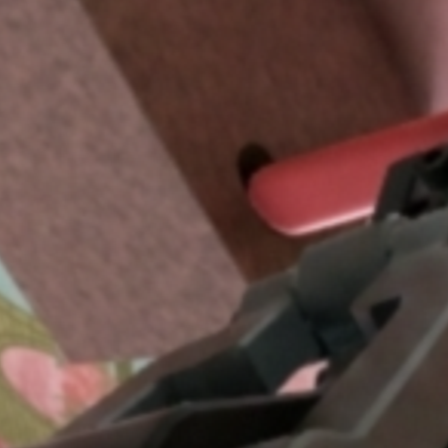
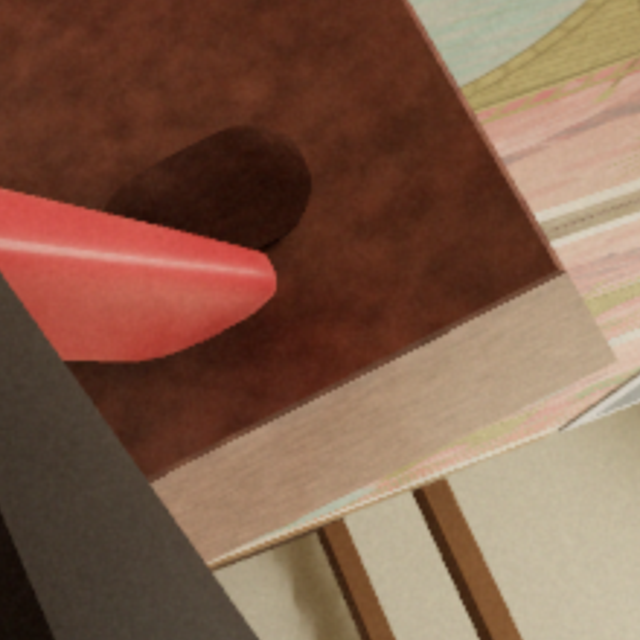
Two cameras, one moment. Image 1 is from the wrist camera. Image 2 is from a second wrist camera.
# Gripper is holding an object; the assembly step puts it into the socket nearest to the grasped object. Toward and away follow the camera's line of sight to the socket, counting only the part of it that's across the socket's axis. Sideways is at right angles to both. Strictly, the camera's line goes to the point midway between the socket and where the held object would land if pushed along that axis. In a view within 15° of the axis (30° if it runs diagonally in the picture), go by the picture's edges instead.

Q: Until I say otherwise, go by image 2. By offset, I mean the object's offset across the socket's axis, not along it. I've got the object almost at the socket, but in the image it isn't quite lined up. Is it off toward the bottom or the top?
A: bottom
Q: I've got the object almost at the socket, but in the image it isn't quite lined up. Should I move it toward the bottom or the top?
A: top
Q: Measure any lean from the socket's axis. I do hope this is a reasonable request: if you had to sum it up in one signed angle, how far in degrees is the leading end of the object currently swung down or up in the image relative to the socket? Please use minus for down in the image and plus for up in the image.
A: +6°
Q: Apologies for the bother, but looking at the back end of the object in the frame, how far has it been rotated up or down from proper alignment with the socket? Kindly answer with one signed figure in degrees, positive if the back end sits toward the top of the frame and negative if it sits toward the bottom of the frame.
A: -6°
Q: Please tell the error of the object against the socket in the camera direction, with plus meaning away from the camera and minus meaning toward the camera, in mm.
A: -6.9 mm
